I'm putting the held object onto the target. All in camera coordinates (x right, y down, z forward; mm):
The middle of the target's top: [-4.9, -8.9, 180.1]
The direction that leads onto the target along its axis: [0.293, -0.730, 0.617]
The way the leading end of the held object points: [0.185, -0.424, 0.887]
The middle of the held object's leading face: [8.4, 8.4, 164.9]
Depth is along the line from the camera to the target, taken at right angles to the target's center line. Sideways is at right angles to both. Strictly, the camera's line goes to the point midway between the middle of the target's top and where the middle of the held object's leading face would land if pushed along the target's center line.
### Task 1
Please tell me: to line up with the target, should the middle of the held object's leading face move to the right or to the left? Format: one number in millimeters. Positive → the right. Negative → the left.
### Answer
-19
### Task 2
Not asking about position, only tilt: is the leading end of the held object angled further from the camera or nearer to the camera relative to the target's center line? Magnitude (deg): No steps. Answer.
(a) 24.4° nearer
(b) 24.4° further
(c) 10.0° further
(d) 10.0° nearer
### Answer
b
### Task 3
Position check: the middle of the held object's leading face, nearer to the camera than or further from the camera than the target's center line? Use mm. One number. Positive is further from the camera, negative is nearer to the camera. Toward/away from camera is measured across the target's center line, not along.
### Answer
-5
